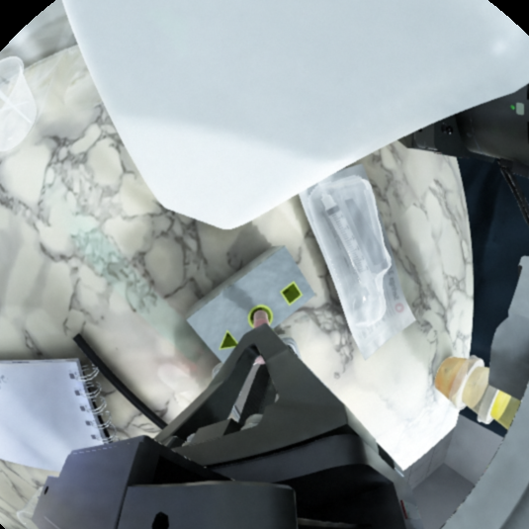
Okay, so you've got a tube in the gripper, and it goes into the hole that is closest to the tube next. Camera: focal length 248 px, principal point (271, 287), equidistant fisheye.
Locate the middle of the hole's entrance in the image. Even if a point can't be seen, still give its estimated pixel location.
(260, 317)
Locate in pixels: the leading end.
(260, 316)
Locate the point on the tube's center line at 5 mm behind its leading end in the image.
(261, 320)
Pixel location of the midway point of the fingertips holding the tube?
(268, 341)
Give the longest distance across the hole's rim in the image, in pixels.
21 px
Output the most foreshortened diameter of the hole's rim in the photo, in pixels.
20 px
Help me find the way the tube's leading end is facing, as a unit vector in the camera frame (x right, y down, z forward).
[-0.09, -0.43, 0.90]
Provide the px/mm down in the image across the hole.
1.6
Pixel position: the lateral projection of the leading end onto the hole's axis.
(262, 318)
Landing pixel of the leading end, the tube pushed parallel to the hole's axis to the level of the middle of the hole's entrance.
(259, 314)
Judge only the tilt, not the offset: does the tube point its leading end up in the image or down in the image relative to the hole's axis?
up
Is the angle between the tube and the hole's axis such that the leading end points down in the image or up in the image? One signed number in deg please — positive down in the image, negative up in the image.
-18
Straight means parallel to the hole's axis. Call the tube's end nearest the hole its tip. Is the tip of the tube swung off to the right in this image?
Yes.
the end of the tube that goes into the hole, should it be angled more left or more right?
left
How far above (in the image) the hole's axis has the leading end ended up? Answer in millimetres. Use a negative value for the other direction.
+2
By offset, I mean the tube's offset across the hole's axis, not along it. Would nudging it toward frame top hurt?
Yes
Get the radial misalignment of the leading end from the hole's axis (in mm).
2 mm
